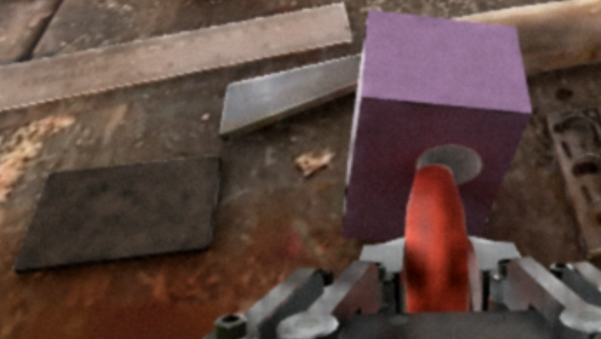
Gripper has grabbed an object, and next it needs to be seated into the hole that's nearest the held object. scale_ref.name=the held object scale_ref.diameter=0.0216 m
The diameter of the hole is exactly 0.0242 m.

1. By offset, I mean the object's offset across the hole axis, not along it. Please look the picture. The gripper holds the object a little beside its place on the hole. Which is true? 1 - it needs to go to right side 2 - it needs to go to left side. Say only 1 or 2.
1
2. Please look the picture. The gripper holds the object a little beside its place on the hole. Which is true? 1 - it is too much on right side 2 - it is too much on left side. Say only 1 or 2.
2
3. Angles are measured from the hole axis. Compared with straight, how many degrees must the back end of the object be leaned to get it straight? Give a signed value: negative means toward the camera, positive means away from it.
-6.6°
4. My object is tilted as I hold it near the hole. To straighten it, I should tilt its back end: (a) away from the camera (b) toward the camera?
b
